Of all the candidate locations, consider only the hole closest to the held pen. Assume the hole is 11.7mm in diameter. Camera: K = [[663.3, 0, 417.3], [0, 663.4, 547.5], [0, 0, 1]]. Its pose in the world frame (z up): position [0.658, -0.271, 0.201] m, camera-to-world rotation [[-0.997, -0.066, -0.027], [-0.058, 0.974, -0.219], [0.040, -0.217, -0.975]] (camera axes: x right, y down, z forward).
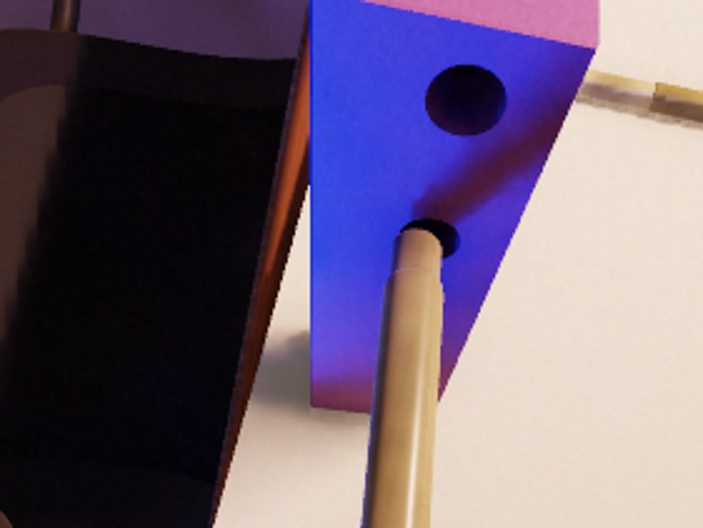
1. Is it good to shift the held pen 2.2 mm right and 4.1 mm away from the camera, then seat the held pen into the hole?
No. Swing the held pen's back end 7° away from the camera, pivoting on its leading end. Then make that move, and slide it straight in.
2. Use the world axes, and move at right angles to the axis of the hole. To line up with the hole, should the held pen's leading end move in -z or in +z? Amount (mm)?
4.1 mm -z
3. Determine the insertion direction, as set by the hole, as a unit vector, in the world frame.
[0.00, -1.00, 0.00]
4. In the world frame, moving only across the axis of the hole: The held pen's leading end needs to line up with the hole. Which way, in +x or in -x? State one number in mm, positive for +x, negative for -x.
-2.3
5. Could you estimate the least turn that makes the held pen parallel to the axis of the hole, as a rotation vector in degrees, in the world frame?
[-7, 0, 0]
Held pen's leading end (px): (416, 246)
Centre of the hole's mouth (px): (429, 240)
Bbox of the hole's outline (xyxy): [397, 218, 460, 260]
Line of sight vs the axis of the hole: 53°
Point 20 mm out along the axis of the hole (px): (423, 337)
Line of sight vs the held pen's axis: 46°
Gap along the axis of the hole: 4.5 mm
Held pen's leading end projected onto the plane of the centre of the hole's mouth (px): (418, 224)
